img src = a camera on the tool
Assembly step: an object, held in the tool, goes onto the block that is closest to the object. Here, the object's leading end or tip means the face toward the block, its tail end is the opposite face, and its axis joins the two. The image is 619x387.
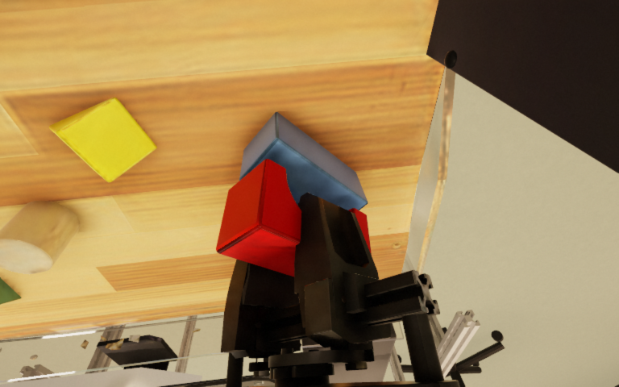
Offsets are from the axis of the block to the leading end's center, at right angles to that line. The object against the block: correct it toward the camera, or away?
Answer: away
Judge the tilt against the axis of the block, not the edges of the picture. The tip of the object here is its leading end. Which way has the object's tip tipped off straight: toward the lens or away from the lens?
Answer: Toward the lens, by 15°.
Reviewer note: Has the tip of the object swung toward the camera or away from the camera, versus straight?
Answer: The tip has swung 15° toward the camera.
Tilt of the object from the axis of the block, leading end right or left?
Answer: right
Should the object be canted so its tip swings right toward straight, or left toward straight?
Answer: Left
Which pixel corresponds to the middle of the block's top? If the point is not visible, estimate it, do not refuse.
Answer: (307, 193)
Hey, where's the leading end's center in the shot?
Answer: (301, 203)
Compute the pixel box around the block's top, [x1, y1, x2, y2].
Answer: [237, 137, 370, 234]
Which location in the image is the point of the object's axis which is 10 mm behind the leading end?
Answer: (301, 222)
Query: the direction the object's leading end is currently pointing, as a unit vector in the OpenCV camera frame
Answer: [0.01, -0.81, 0.58]
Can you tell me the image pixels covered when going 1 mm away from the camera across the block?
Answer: 1.6
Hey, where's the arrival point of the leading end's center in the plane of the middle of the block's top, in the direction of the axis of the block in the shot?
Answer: (300, 192)
